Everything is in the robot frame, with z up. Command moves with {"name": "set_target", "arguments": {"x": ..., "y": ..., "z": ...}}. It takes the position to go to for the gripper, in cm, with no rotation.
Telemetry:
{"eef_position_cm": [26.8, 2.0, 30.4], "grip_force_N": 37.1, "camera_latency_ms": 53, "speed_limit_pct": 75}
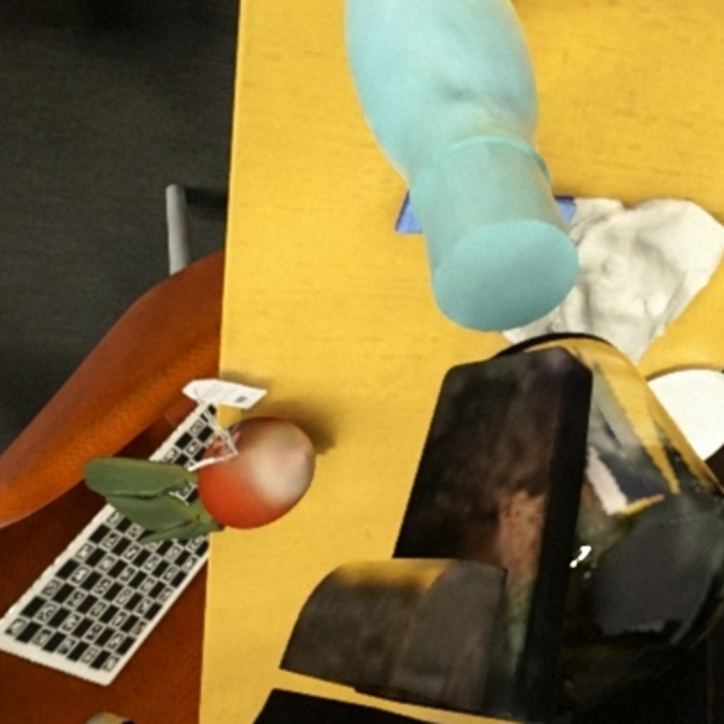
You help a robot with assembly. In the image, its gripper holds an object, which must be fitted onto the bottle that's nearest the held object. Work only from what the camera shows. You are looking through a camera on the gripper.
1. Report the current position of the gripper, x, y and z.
[26.8, 2.0, 30.4]
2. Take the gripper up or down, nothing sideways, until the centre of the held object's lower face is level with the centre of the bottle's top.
{"name": "set_target", "arguments": {"x": 26.8, "y": 2.0, "z": 27.0}}
